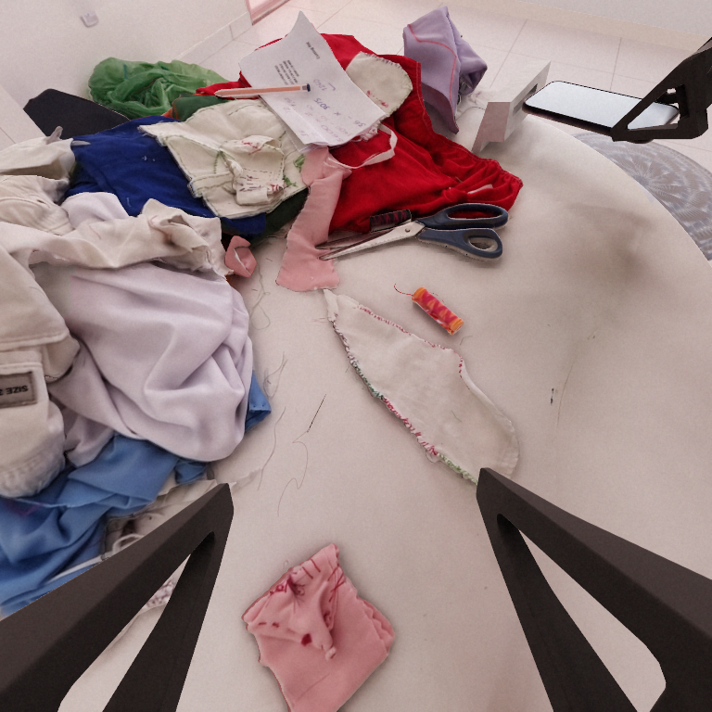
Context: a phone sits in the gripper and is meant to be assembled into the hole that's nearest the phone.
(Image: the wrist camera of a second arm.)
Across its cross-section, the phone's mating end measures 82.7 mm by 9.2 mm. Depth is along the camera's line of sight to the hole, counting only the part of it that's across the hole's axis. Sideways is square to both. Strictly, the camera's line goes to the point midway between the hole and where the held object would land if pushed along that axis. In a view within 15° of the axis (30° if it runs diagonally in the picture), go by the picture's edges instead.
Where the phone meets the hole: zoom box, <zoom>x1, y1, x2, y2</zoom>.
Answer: <zoom>412, 0, 712, 300</zoom>
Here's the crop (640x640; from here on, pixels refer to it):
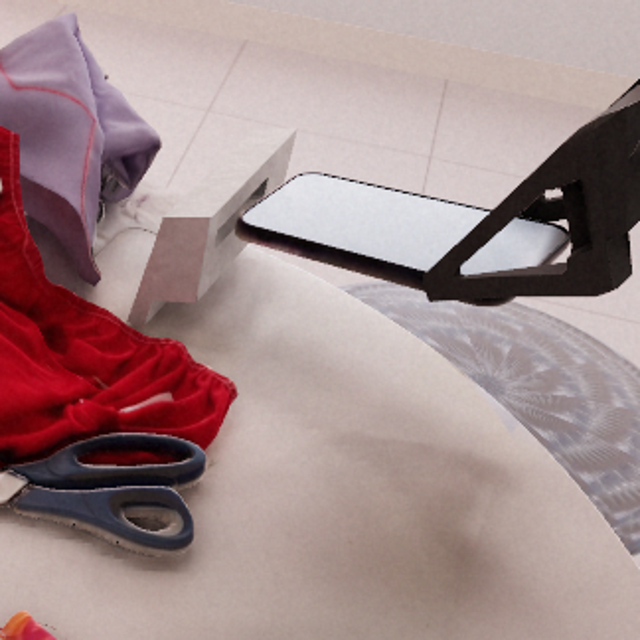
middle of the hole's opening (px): (241, 212)
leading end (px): (263, 201)
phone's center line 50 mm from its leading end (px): (340, 220)
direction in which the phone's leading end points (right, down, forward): [-0.67, -0.61, 0.42]
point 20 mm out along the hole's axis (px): (274, 212)
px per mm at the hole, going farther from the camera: 0.5
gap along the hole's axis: 0.0115 m
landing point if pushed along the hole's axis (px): (244, 201)
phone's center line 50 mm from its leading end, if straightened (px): (352, 200)
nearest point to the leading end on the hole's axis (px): (260, 212)
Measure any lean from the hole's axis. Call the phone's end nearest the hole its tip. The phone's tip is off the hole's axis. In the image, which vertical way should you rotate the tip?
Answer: Down
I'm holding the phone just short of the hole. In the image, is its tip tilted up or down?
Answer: Up
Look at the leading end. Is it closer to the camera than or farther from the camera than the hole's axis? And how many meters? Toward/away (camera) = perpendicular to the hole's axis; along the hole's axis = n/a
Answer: Hard to tell from this view: probably between 0.0100 m closer and 0.0090 m farther. I'd look again from closer, or from another side.
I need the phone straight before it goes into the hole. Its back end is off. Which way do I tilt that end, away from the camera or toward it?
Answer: Away from the camera.
